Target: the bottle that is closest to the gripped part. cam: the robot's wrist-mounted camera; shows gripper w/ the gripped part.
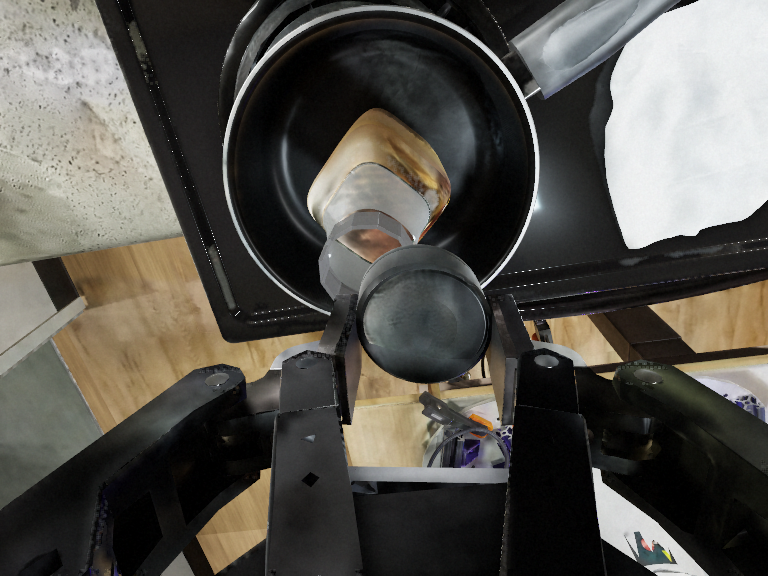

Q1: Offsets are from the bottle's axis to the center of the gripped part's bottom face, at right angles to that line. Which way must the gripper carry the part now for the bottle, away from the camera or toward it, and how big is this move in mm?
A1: Toward the camera, 2.7 mm.
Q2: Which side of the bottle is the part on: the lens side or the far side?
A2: the far side
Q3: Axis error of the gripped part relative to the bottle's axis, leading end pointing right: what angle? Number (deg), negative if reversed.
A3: +0.7
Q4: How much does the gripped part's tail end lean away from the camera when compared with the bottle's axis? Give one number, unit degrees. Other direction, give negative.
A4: -4.2
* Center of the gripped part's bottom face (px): (420,301)
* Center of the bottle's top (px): (366,271)
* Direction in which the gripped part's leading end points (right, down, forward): [0.04, -0.36, 0.93]
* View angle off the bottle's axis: 23.8 degrees
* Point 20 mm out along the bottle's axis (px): (363,296)
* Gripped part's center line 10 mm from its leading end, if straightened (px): (422,316)
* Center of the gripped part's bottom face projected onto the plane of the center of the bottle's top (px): (418,278)
